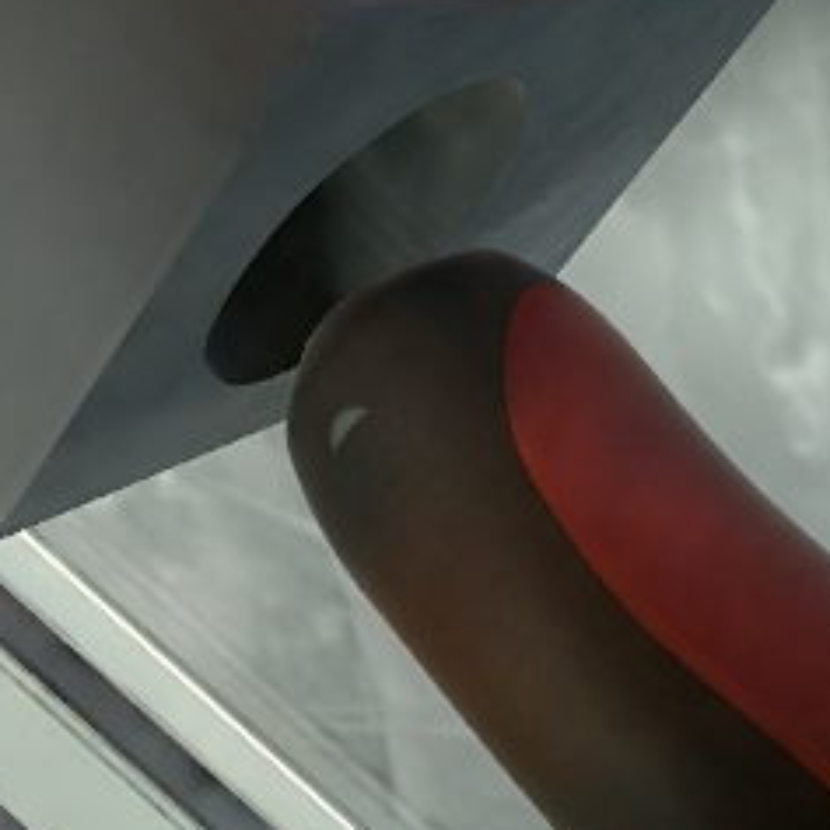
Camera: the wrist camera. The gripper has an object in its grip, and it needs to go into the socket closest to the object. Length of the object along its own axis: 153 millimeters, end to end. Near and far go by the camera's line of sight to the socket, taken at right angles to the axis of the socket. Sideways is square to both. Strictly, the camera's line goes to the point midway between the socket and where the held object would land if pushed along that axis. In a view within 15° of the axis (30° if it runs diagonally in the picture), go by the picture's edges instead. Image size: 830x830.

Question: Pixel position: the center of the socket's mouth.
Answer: (372, 237)

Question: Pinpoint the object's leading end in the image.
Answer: (356, 311)

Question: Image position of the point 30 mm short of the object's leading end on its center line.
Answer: (754, 751)

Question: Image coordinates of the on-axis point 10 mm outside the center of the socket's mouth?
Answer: (489, 363)

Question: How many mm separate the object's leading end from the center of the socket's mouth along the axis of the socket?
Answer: 2.6 mm

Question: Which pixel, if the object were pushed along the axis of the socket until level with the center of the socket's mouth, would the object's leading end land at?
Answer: (327, 279)

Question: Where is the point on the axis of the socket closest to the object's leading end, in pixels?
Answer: (402, 269)

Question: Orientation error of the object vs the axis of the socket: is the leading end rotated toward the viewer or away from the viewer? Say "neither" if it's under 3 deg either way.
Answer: neither

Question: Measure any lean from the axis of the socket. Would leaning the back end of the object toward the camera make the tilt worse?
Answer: No

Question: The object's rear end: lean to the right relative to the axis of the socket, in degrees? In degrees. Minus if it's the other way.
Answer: 0

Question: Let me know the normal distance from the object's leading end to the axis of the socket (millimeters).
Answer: 3.6 mm
